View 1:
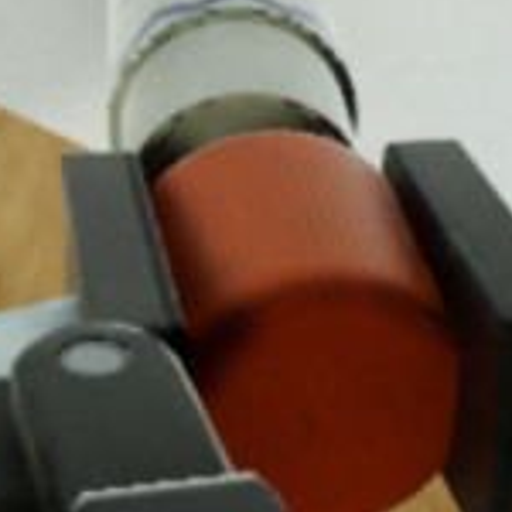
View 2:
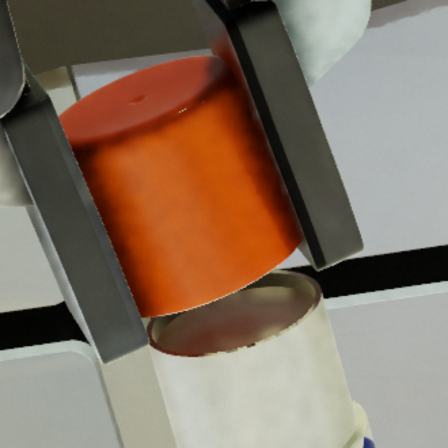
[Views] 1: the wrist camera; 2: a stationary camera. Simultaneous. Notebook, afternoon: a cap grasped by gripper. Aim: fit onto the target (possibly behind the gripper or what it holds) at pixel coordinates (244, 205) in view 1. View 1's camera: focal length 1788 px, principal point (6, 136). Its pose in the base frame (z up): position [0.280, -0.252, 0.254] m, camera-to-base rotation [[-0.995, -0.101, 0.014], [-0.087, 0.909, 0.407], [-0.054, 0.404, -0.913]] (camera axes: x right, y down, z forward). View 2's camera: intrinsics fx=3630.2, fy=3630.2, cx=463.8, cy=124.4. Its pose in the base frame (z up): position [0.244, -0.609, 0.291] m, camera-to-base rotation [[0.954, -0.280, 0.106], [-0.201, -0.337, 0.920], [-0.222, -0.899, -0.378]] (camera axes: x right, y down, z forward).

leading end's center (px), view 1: (263, 256)
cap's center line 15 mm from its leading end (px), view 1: (293, 350)
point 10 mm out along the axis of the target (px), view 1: (252, 253)
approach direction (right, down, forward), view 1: [0.05, -0.40, 0.91]
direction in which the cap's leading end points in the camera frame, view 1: [-0.05, -0.48, 0.87]
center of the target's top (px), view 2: (233, 312)
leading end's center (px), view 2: (207, 266)
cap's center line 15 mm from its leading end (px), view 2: (164, 164)
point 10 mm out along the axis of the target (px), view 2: (214, 244)
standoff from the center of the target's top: 6 mm
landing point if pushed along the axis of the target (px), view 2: (219, 309)
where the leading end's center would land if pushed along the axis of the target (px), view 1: (257, 225)
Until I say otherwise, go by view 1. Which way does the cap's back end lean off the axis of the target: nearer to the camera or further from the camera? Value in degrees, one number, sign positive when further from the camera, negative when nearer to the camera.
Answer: +6
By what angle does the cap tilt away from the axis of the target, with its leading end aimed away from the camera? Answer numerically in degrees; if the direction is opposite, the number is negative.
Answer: -6
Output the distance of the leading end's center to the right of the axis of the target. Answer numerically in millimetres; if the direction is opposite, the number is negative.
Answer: +1
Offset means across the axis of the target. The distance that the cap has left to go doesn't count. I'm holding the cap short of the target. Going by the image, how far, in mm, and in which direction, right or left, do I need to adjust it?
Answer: 1 mm, left
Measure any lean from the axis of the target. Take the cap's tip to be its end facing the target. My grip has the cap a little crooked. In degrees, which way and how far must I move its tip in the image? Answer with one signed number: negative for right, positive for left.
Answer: -5°
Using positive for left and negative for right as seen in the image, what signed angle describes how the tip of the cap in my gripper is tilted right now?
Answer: 5°
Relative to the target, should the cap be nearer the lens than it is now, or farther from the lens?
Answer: Nearer
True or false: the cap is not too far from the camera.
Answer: False
